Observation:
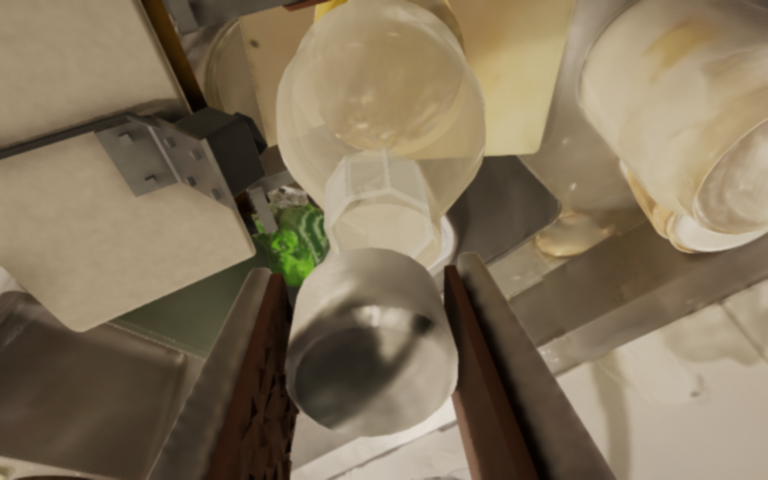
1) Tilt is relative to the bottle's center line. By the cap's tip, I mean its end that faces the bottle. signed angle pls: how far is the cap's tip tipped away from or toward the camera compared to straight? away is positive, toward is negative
+14°

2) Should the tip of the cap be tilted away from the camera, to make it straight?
No

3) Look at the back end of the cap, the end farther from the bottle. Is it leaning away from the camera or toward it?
Toward it

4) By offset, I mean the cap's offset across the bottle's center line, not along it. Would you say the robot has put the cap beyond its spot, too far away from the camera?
Yes

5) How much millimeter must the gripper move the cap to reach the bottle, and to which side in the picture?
3 mm to the right

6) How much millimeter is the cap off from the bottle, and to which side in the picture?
3 mm to the left
